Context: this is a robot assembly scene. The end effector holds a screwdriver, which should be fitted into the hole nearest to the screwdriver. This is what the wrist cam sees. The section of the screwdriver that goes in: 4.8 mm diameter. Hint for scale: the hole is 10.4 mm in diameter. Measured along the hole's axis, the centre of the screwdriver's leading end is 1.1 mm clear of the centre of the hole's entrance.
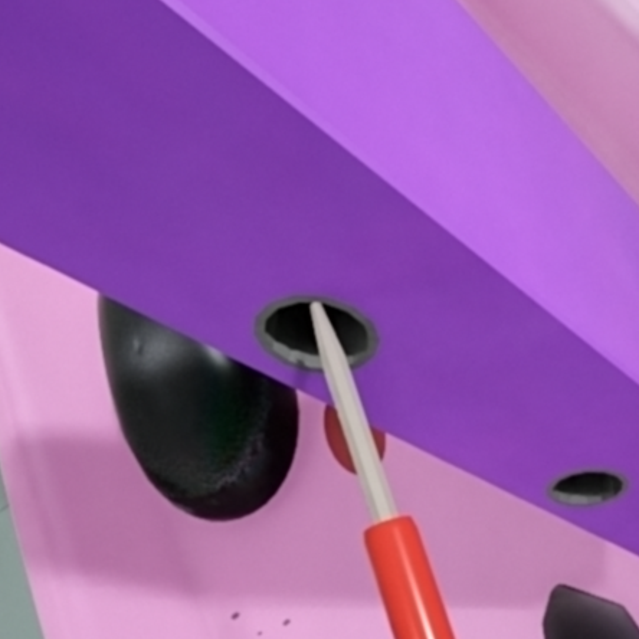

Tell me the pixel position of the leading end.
[315, 305]
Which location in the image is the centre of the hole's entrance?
[317, 337]
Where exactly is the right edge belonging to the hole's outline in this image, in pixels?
[369, 344]
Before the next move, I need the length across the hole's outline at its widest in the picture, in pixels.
106 px
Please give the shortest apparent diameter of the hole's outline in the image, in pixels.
64 px
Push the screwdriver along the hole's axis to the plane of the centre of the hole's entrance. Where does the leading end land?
[316, 296]
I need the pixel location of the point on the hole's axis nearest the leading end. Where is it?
[316, 346]
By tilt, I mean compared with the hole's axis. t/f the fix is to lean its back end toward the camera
true
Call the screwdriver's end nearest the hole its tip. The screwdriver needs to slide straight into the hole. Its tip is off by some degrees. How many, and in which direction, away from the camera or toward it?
8 degrees, toward the camera.
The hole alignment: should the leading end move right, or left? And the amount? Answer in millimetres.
right, 0.5 mm
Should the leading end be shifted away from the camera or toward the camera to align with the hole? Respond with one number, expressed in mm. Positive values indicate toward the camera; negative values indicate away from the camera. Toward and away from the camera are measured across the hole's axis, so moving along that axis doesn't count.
-6.0
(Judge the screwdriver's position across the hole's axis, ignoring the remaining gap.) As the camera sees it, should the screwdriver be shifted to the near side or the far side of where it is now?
the far side
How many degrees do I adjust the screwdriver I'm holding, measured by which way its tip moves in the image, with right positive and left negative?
21°
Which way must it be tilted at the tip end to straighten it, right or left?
right
